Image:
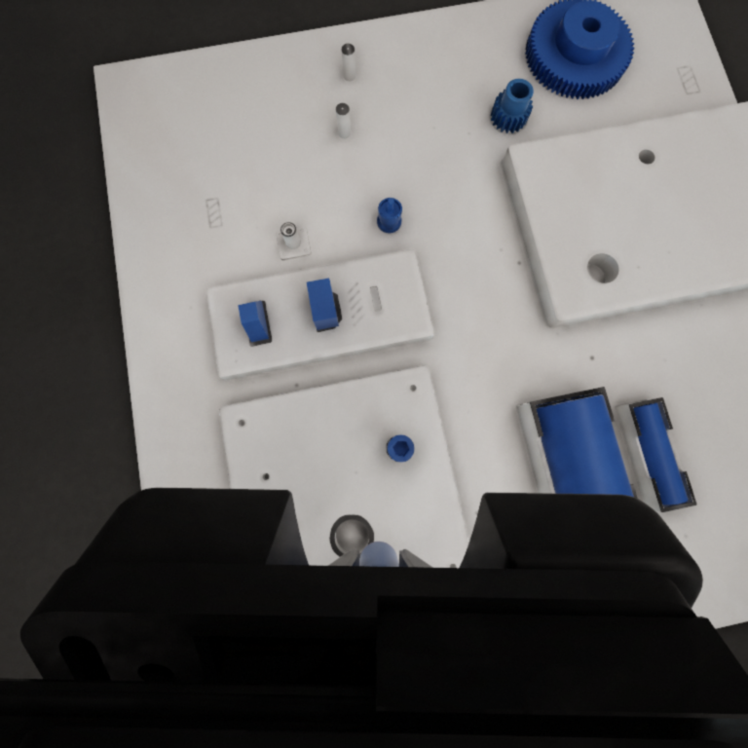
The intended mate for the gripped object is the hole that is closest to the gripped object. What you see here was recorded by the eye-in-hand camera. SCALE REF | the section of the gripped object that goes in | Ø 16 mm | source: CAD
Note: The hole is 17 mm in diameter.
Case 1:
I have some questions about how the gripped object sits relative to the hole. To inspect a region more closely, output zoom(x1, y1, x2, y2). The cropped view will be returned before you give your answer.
zoom(310, 490, 440, 620)
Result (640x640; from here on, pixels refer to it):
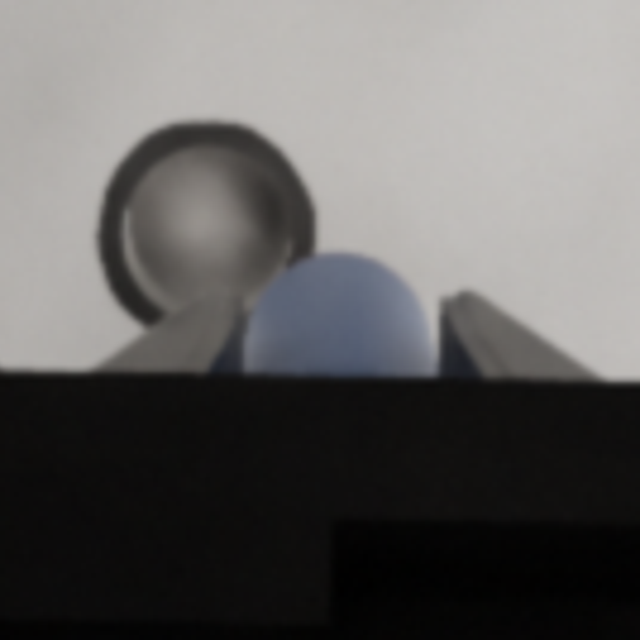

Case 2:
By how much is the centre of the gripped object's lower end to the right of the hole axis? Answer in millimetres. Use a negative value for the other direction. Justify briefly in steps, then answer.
Leading end at [338, 349], hole at [207, 234]
Gap along the axis ≈ 33.0 mm
Pushed straight in, it lands at [332, 263]
Its miss has a component of 125.2 px to the right
Scale that way ≈ 9.95 px/mm
Offset = 125.2 / 9.95 = 12.6 mm
=> 12.6

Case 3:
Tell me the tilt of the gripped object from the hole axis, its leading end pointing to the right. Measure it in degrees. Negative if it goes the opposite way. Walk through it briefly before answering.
Leading end at [338, 349]
10 mm back along its center line: [339, 379]
If it were straight, that would be at [340, 382]
The difference has a component of 1.3 px to the left
At about 12.43 px/mm, that's 1.3 / 12.43 = 0.1 mm
Its tail end leans asin(0.1 / 10) = 1° that way, so its leading end points to the right
=> 1

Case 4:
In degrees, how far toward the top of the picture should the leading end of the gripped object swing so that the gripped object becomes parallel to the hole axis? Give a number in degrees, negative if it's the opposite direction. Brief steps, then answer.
Leading end at [338, 349]
10 mm back along its center line: [339, 379]
If it were straight, that would be at [340, 382]
The difference has a component of 2.6 px toward the top of the picture
At about 13.19 px/mm, that's 2.6 / 13.19 = 0.2 mm
Its tail end leans asin(0.2 / 10) = 1° that way, so its leading end points toward the bottom of the picture
=> 1

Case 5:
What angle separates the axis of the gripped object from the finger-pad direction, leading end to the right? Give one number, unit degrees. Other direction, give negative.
0

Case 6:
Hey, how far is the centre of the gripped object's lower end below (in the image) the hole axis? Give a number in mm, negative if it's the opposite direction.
2.8

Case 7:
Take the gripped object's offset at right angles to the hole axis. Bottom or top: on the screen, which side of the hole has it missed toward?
bottom
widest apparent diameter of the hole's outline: 179 px
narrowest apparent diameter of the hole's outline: 169 px
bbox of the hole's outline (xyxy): [123, 146, 292, 323]
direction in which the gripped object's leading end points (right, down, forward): [0.00, 0.19, 0.98]
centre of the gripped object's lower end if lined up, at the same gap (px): [191, 314]
